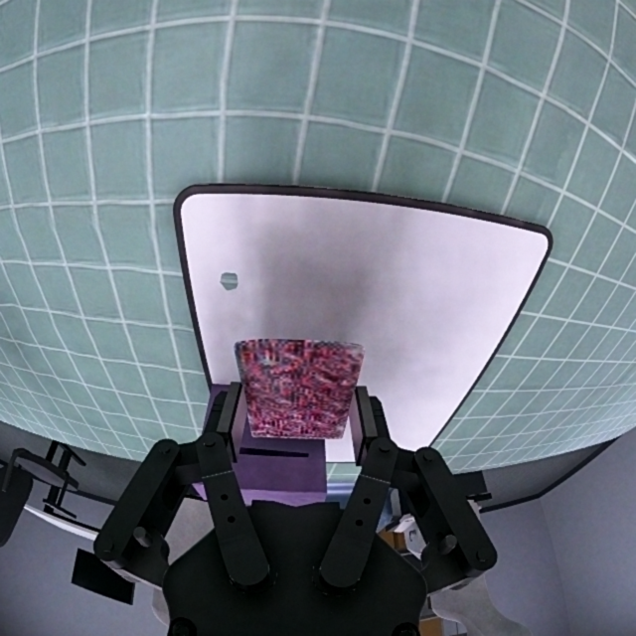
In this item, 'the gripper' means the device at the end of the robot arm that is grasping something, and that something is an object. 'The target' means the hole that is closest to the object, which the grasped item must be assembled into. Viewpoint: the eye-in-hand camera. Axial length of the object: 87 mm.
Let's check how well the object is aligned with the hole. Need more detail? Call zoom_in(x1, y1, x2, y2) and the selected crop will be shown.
zoom_in(140, 240, 410, 510)
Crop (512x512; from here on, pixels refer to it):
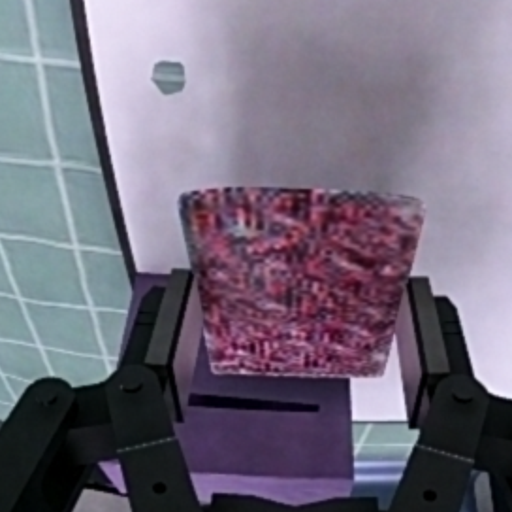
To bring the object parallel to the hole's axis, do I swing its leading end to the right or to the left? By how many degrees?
1° left
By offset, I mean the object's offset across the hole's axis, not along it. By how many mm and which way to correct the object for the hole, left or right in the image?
22 mm left
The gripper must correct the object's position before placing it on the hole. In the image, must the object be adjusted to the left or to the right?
To the left
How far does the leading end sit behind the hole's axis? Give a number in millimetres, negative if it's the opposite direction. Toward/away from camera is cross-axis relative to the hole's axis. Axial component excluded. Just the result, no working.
0
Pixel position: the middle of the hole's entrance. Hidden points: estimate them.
x=234, y=402
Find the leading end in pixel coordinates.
x=297, y=375
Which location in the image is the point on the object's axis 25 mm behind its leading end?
x=298, y=337
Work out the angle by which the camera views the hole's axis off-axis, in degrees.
25
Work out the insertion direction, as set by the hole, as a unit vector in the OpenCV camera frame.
[-0.07, 0.76, 0.65]
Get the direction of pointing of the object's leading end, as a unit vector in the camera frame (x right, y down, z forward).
[-0.06, 0.76, 0.65]
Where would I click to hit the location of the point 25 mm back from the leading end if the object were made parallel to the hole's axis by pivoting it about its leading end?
x=299, y=337
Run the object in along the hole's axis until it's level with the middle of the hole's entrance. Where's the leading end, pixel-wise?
x=296, y=400
